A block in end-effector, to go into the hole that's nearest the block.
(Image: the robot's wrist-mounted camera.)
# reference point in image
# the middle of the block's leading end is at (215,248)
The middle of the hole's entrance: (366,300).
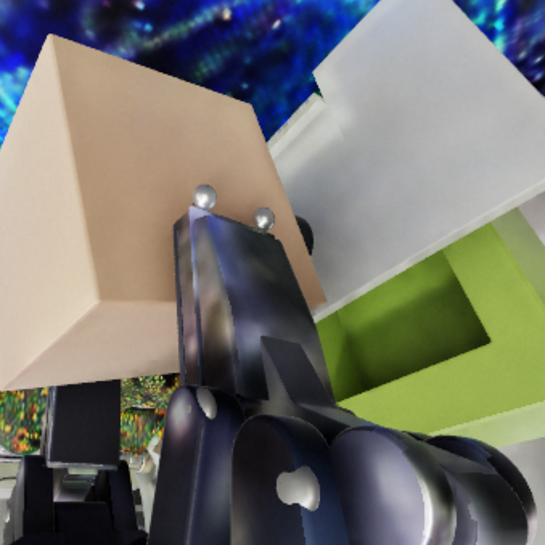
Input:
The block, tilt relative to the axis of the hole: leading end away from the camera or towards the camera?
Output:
away
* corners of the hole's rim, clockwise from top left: (287,273), (408,187), (492,342), (325,407)
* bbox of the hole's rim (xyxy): [287, 187, 492, 407]
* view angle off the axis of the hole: 37°
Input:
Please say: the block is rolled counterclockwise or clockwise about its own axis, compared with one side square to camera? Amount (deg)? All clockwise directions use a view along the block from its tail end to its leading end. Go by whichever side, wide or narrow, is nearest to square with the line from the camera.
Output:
counterclockwise, 32°
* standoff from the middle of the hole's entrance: 71.1 mm
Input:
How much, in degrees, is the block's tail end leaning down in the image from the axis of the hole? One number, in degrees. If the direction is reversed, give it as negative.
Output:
10
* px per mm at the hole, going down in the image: 2.7
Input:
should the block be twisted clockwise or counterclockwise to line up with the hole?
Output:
counterclockwise
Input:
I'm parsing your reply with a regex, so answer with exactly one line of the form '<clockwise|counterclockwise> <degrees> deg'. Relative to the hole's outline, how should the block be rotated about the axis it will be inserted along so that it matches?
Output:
counterclockwise 5 deg
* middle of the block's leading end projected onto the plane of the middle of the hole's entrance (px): (365,300)
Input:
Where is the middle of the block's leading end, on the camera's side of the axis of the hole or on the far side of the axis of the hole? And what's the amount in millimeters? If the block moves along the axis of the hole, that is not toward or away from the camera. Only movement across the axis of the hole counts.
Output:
far side, 0.4 mm
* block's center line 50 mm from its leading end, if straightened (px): (56,194)
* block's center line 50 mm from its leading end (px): (57,234)
